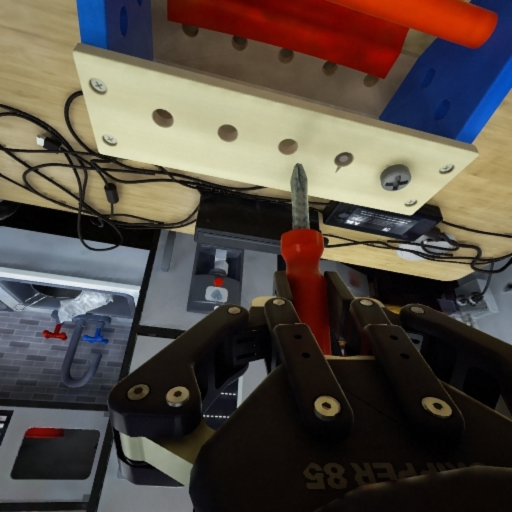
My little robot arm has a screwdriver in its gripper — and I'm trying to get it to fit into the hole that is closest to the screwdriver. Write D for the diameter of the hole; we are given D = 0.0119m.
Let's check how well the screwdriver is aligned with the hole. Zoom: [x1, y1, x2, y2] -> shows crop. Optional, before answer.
[250, 120, 350, 220]
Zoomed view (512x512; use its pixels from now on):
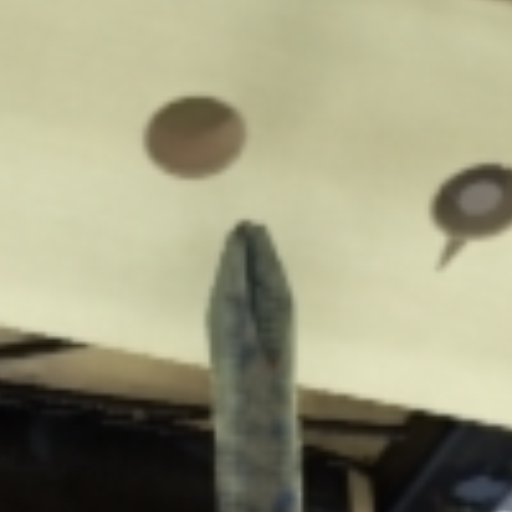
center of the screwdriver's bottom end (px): [247, 229]
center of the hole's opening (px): [194, 138]
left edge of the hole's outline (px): [147, 142]
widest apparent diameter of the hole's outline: 95 px
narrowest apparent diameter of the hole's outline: 76 px
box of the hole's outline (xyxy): [147, 99, 242, 175]
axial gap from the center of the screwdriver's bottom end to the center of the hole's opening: 11.8 mm
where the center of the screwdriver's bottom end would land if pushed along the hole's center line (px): [244, 165]
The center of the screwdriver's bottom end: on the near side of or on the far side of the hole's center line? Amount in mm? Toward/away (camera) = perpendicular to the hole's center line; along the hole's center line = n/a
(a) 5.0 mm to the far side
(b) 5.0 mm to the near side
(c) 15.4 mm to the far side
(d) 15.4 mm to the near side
a
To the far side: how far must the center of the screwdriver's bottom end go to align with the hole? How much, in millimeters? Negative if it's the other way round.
-5.0
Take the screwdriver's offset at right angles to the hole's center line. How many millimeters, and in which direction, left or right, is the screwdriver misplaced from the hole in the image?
6.3 mm, right
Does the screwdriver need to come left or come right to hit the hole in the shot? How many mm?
Left, 6.3 mm
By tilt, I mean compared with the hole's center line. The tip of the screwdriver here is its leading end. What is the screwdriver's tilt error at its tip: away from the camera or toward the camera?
The tip is off by 9° toward the camera.
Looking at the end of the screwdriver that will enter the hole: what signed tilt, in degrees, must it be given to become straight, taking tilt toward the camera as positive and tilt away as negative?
-9°
